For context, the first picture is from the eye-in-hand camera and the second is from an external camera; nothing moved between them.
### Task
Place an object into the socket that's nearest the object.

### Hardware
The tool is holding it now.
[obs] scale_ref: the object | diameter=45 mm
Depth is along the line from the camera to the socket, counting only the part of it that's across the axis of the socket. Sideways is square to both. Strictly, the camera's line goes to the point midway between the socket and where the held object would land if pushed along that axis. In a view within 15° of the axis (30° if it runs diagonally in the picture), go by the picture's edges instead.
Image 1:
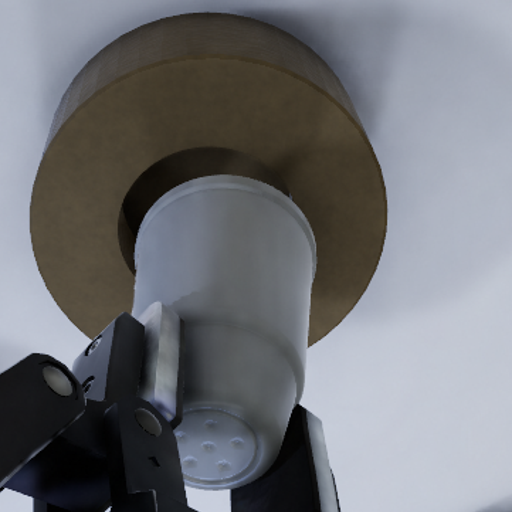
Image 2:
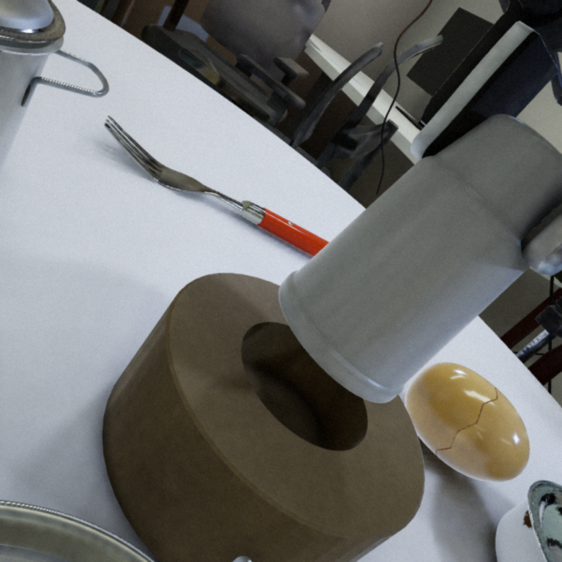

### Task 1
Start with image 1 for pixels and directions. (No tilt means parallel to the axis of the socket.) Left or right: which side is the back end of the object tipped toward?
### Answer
Left
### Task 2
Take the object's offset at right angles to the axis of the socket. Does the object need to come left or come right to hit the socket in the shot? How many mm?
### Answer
Left, 4 mm
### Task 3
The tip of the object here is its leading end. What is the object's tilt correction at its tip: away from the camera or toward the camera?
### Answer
The tip needs 5° away from the camera.
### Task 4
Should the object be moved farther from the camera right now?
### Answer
Yes
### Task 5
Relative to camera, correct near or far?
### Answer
Far
